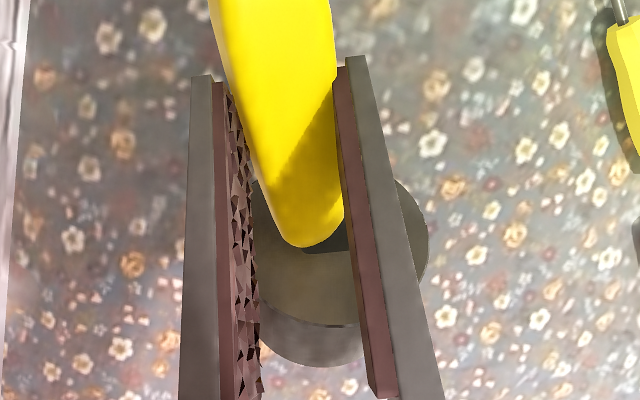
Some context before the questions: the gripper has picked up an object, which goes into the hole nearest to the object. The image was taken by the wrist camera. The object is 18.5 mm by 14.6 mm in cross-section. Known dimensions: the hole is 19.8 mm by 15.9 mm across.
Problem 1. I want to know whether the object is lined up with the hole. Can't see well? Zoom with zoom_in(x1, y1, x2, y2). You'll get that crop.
zoom_in(170, 20, 490, 340)
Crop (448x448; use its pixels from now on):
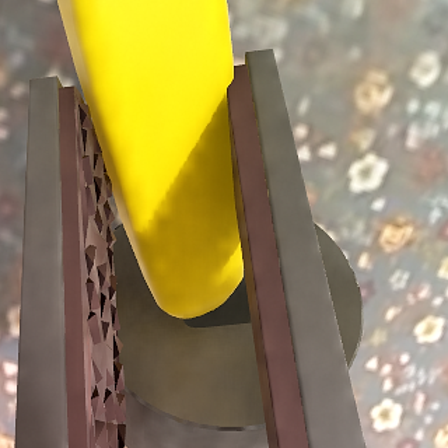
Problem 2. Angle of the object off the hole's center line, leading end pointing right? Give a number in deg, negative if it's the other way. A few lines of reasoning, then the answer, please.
Leading end at (196, 293)
50 mm back along its center line: (154, 69)
If it were straight, that would be at (217, 83)
The difference has a component of 65.6 px left
At about 7.96 px/mm, that's 65.6 / 7.96 = 8.2 mm
Its rear end leans asin(8.2 / 50) = 9° that way, so its leading end points right
Answer: 9
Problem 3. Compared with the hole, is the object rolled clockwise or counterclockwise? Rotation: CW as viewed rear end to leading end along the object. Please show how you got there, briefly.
Across its leading end, its midline runs from (163, 307) to (228, 279)
Matched to the hole, that would run from (161, 299) to (231, 287)
So it's rolled about 16° counterclockwise
Answer: counterclockwise
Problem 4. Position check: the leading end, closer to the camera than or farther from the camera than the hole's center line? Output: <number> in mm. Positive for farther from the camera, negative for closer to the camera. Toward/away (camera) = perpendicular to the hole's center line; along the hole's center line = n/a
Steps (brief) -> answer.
Leading end at (196, 293), hole at (225, 291)
Gap along the axis ≈ 6.9 mm
Pushed straight in, it lands at (194, 311)
Its miss has a component of 23.9 px closer to the camera
Scale that way ≈ 4.15 px/mm
Offset = 23.9 / 4.15 = 5.8 mm
Answer: -5.8
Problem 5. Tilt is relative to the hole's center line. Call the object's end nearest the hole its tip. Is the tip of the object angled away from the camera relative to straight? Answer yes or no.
no
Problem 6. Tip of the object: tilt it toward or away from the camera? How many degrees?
Away, 2°
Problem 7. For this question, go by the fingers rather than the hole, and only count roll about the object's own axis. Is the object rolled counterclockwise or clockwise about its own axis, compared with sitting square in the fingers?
counterclockwise
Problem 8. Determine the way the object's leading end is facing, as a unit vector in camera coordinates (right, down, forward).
[0.09, 0.63, 0.77]
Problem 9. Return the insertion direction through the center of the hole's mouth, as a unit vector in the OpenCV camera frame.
[-0.07, 0.58, 0.81]
